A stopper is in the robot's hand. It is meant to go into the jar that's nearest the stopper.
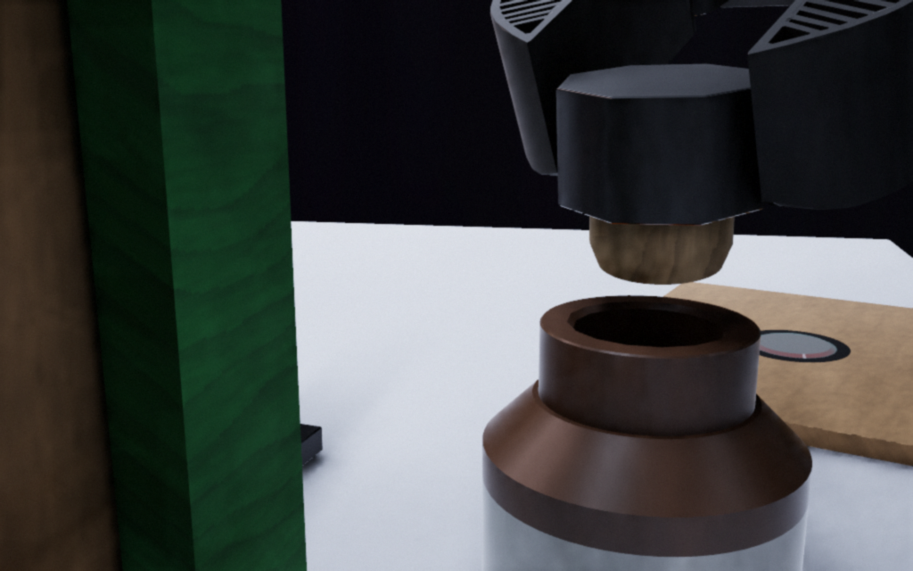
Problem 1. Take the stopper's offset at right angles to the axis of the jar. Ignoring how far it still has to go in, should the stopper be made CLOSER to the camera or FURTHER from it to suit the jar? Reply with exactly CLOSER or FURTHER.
CLOSER
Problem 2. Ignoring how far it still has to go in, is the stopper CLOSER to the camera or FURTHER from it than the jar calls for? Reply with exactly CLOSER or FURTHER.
FURTHER
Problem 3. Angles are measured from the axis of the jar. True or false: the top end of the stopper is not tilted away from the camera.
True
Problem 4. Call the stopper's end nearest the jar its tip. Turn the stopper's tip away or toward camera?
toward
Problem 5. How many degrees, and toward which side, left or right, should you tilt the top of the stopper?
2 degrees, right
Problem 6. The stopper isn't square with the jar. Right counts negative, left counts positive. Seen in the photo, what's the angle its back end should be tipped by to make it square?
-2°
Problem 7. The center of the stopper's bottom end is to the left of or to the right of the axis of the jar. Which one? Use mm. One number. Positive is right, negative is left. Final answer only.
1.3
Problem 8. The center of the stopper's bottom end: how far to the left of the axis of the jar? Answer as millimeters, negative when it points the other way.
-1.3
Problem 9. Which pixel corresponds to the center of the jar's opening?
[648, 322]
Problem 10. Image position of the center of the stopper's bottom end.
[659, 264]
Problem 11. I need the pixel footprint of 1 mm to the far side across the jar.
1.8
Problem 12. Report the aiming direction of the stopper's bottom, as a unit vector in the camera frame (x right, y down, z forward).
[0.06, 0.94, 0.35]
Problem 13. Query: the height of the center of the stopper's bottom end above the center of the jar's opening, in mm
8.7
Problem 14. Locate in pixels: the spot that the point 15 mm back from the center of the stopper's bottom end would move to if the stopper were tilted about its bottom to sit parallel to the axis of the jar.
[664, 169]
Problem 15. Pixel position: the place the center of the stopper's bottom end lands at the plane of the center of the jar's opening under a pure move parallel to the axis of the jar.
[657, 317]
